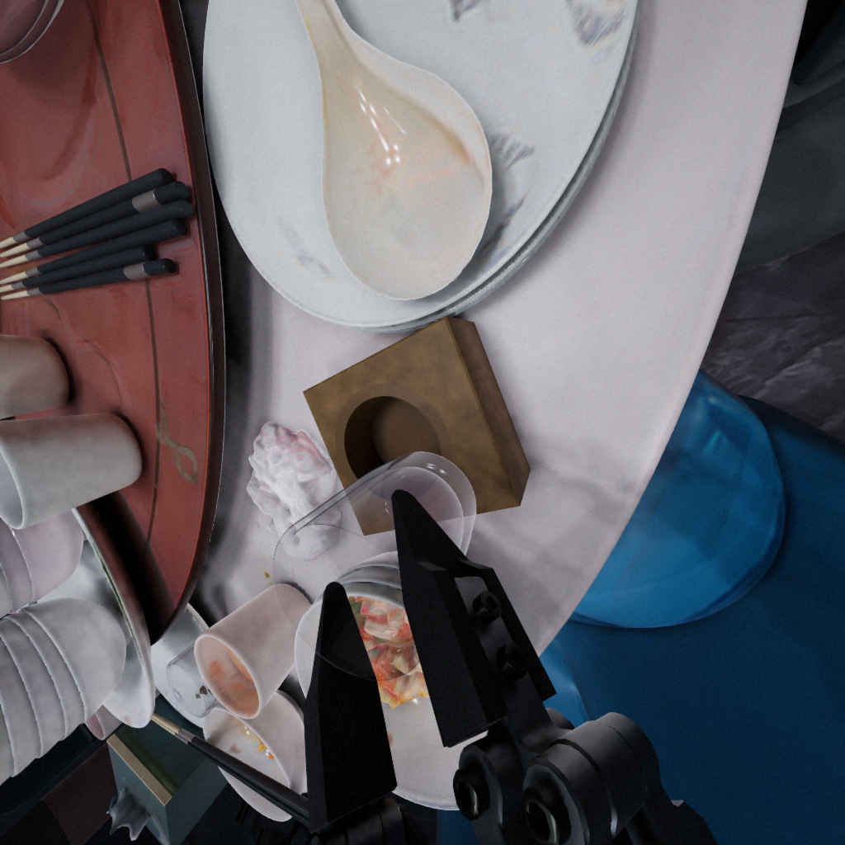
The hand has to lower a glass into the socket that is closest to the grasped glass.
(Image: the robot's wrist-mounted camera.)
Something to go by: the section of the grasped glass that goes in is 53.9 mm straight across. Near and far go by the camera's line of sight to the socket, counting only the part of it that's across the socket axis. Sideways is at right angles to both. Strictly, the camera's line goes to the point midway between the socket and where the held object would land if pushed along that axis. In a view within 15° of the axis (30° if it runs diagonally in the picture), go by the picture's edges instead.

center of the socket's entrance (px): (389, 450)
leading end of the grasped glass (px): (427, 498)
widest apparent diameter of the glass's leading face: 102 px
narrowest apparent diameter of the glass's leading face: 84 px
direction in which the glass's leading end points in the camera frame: [0.38, -0.23, 0.89]
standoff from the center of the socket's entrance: 1.9 mm
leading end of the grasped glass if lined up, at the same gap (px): (387, 451)
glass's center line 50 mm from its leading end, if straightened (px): (371, 561)
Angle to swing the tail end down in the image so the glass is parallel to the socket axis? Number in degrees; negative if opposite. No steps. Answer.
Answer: -1
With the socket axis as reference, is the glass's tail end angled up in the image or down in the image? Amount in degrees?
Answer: down, 1 degree
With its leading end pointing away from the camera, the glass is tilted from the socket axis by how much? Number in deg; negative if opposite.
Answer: 1
